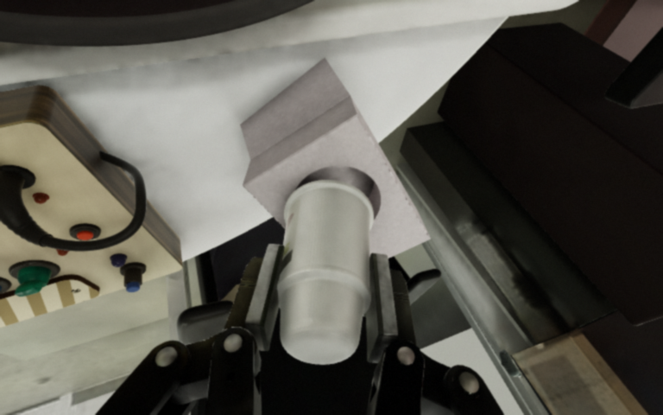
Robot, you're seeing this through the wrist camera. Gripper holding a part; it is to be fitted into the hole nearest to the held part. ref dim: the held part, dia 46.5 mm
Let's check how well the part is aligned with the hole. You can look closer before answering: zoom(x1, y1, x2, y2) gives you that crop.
zoom(210, 70, 500, 360)
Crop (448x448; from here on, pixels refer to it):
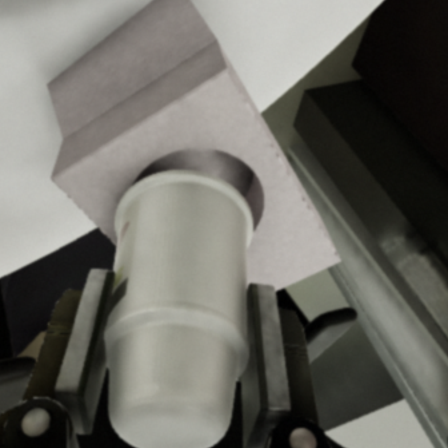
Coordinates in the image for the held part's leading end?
[184, 225]
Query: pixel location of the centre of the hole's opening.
[196, 208]
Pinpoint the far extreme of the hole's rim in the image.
[200, 259]
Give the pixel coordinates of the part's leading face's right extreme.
[252, 223]
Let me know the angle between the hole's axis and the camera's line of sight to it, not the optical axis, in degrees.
36
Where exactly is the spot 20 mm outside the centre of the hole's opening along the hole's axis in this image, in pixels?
[200, 246]
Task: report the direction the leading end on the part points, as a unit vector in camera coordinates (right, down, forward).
[0.04, -0.64, 0.77]
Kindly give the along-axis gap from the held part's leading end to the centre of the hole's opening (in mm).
6.2
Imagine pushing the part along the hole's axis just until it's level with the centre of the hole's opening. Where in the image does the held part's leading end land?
[183, 214]
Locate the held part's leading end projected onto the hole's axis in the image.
[197, 219]
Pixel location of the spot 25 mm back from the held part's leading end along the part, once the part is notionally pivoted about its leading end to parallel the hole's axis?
[188, 277]
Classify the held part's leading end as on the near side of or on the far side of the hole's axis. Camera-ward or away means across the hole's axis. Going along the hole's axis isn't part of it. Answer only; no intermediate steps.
far side
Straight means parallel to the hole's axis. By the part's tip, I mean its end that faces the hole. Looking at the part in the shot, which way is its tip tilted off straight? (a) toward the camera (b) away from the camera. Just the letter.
a
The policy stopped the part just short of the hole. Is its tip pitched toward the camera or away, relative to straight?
Its tip is pitched toward the camera.
